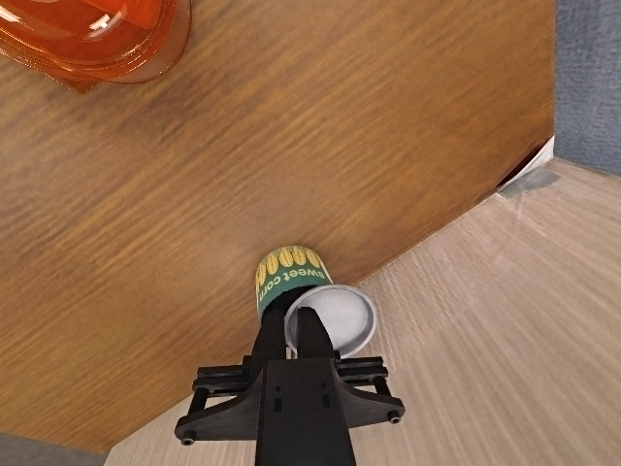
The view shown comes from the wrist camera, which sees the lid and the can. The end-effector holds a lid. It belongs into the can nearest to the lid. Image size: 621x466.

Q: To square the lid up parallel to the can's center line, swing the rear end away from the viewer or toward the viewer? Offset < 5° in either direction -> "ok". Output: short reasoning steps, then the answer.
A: If it were straight, the lid would be seen about 51° from end-on
It's seen about 42° from end-on
Its rear end leans 51 - 42 = 9° toward the viewer, so its leading end points away from the viewer
So: Away
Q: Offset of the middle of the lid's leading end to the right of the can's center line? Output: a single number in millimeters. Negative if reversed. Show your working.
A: Leading end at [329, 318], can at [302, 317]
Gap along the axis ≈ 9.1 mm
Pushed straight in, it lands at [325, 309]
Its miss has a component of 24.1 px to the right
Scale that way ≈ 1.33 px/mm
Offset = 24.1 / 1.33 = 18.1 mm
So: 18.1
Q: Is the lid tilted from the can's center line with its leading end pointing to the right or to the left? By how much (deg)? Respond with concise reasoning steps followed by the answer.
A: Leading end at [329, 318]
10 mm back along its center line: [331, 328]
If it were straight, that would be at [333, 329]
The difference has a component of 1.3 px to the left
At about 1.45 px/mm, that's 1.3 / 1.45 = 0.9 mm
Its rear end leans asin(0.9 / 10) = 5° that way, so its leading end points to the right
So: 5° right
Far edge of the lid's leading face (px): [337, 347]
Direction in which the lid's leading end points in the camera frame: [-0.12, -0.35, 0.93]
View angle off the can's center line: 48°
